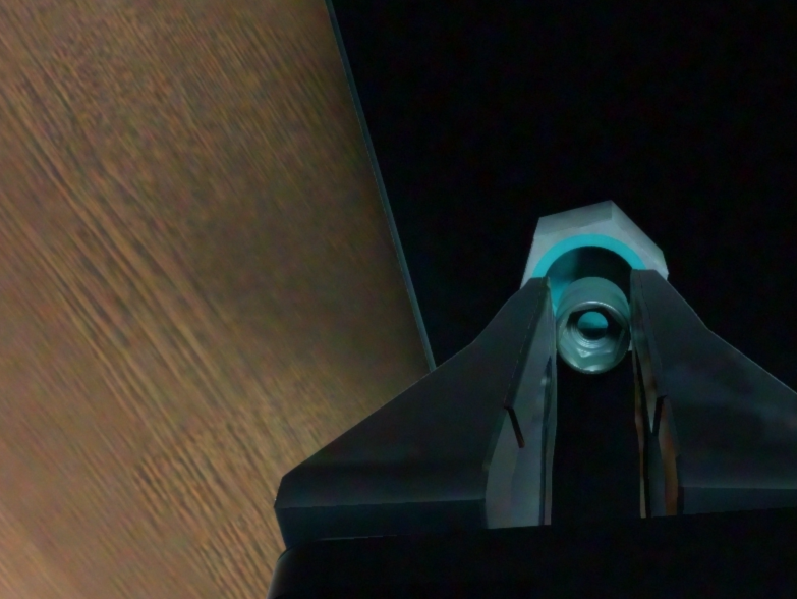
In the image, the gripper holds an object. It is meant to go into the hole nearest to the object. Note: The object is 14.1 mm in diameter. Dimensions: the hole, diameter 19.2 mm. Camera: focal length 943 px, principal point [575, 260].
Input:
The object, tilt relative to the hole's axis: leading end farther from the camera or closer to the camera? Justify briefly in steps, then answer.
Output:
If it were straight, the object would be seen about 18° from end-on
It's seen about 14° from end-on
Its back end leans 18 - 14 = 4° closer to the camera, so its leading end points farther from the camera
Answer: Farther
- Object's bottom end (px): [592, 311]
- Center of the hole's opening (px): [590, 293]
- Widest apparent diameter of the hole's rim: 99 px
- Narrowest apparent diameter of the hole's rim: 94 px
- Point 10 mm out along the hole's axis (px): [590, 309]
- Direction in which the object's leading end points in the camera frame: [0.02, -0.19, 0.98]
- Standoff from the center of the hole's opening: 1.4 mm
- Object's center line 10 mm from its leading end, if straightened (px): [592, 328]
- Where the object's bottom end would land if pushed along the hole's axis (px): [592, 309]
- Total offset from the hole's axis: 3.3 mm
